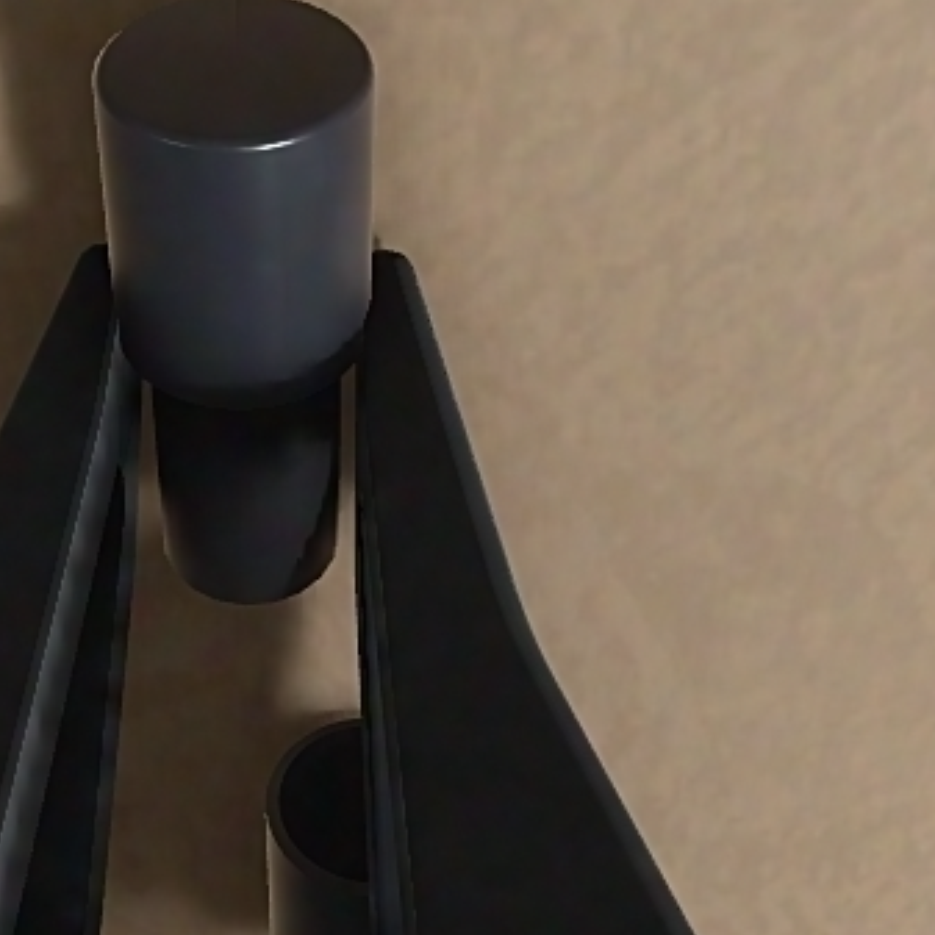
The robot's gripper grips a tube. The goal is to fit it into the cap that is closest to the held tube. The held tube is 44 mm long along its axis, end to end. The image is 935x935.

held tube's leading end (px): (250, 532)
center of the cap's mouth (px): (372, 800)
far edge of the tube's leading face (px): (252, 466)
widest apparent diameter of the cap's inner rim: 190 px
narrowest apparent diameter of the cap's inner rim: 156 px
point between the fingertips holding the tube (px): (248, 285)
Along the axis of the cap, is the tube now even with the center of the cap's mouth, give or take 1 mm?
no
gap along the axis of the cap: 25 mm
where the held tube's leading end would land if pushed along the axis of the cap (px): (260, 764)
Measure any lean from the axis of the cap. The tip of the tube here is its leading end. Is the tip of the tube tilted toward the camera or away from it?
away
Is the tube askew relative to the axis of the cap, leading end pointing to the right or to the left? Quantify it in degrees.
left, 1°
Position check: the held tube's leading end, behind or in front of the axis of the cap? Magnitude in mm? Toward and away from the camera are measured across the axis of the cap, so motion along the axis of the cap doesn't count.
behind, 4 mm
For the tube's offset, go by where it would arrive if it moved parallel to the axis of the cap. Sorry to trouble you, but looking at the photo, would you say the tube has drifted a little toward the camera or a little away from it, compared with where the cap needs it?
away
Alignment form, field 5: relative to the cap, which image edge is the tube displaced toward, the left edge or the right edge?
Left edge
